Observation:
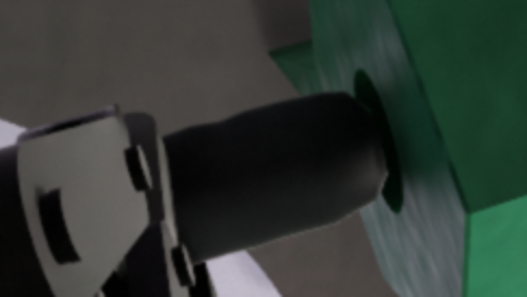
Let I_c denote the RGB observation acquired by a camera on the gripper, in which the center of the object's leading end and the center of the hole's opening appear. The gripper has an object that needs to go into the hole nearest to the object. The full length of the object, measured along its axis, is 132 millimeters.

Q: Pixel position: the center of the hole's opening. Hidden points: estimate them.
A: (377, 142)
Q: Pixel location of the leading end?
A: (379, 143)
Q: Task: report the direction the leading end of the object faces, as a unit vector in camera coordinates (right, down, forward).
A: [0.96, -0.27, 0.05]
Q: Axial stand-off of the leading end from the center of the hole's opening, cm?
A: 0.13 cm
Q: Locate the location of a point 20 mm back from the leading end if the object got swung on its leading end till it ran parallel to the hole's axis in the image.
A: (259, 181)
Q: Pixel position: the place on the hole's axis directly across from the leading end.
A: (370, 144)
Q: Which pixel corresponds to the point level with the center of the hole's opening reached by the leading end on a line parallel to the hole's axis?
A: (386, 141)
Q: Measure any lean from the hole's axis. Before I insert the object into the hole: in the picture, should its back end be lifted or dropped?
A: Dropped
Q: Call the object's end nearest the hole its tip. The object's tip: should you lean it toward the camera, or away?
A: away
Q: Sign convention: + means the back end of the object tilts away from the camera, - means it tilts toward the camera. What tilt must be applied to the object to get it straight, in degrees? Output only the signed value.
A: -6.6
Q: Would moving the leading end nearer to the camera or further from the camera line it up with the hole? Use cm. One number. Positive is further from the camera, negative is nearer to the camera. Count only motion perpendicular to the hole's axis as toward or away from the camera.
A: 0.62
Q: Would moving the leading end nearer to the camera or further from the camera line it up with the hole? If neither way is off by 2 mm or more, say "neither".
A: Further
